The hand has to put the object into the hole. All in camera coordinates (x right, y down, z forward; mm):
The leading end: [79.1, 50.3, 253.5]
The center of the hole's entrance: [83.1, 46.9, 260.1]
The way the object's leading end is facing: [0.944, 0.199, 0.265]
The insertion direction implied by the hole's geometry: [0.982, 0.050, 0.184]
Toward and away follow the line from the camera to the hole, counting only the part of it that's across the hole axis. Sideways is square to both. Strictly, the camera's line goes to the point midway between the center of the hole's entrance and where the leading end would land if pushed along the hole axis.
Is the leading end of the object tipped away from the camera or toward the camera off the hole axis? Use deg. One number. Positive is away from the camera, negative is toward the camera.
+6
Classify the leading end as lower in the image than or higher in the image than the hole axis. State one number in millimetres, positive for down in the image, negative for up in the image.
+5
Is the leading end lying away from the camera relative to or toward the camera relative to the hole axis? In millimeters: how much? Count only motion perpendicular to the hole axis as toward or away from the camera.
5 mm toward
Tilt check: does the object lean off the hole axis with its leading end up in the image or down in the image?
Down
